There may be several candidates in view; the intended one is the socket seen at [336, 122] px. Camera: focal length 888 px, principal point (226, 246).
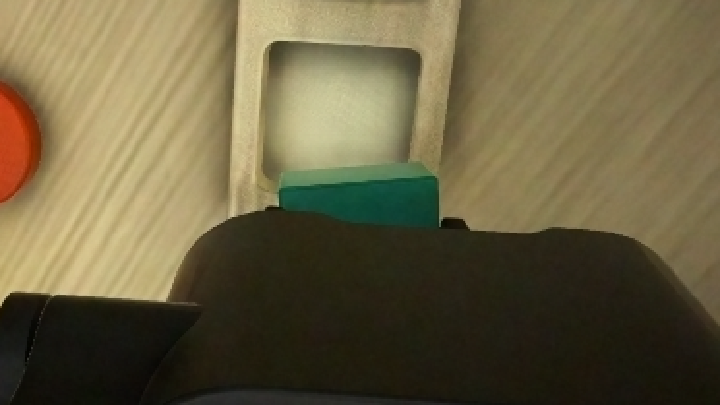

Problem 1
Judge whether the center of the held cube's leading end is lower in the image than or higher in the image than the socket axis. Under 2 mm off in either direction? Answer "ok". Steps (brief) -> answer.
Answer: Leading end at (355, 231), socket at (336, 122)
Gap along the axis ≈ 21.1 mm
Pushed straight in, it lands at (357, 210)
Its miss has a component of 87.4 px toward the bottom of the picture
Scale that way ≈ 3.81 px/mm
Offset = 87.4 / 3.81 = 22.9 mm
Answer: Lower
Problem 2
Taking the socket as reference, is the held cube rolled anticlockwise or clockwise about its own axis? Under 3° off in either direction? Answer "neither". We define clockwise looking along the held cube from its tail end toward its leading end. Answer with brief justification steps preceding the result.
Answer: Across its leading end, its midline runs from (284, 236) to (426, 226)
Matched to the socket, that would run from (284, 226) to (425, 237)
So it's rolled about 8° anticlockwise
Answer: Anticlockwise
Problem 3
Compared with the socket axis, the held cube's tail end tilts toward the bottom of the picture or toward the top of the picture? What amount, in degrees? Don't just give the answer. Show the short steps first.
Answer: Leading end at (355, 231)
10 mm back along its center line: (357, 241)
If it were straight, that would be at (353, 243)
The difference has a component of 2.2 px toward the top of the picture
At about 4.21 px/mm, that's 2.2 / 4.21 = 0.5 mm
Its tail end leans asin(0.5 / 10) = 3° that way, so its leading end points toward the bottom of the picture
Answer: Up, 3°
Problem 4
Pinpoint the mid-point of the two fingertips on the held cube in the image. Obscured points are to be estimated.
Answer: (354, 230)
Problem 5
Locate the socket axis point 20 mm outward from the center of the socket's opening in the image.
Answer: (332, 134)
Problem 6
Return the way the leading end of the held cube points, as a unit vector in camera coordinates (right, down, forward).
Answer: [0.08, -0.23, 0.97]
